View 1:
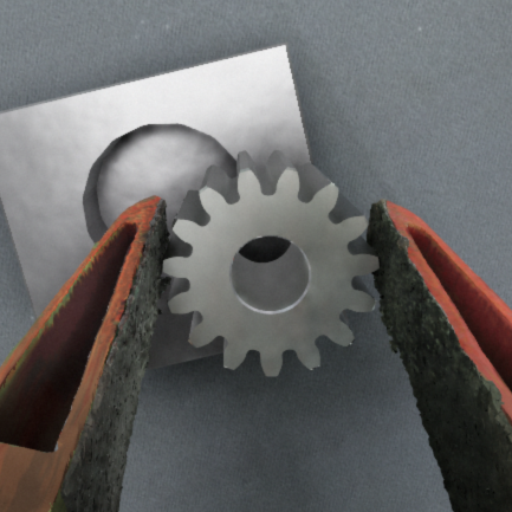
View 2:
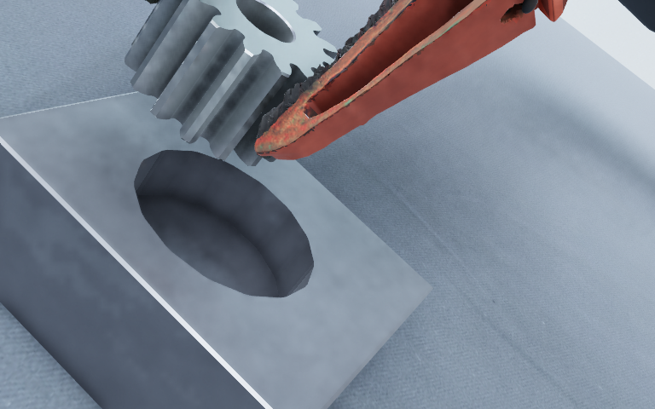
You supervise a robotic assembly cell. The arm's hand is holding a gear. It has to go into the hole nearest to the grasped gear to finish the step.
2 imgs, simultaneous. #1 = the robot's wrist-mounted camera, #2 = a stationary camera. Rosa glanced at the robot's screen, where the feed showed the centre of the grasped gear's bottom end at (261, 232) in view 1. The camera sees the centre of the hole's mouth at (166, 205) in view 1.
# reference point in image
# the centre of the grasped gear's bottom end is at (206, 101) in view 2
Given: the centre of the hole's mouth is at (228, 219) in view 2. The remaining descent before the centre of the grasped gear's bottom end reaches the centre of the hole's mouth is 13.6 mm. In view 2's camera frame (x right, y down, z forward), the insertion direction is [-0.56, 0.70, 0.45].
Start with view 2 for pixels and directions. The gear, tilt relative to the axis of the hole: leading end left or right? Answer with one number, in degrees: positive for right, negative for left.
-3

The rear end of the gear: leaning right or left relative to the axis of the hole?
right

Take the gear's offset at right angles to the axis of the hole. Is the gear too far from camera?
Yes

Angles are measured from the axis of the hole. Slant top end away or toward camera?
away

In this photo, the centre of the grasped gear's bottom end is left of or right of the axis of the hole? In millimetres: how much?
left, 19.3 mm

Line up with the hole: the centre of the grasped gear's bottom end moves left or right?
right
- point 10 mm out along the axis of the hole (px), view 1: (162, 215)
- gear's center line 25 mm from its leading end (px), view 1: (269, 274)
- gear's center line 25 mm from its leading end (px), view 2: (265, 18)
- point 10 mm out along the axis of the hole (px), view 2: (251, 188)
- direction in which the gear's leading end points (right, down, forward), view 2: [-0.59, 0.66, 0.47]
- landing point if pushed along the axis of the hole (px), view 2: (179, 143)
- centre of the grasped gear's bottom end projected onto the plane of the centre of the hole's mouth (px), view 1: (256, 217)

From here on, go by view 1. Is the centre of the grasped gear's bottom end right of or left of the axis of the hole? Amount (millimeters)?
right, 25.1 mm

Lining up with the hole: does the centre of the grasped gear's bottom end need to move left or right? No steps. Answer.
left
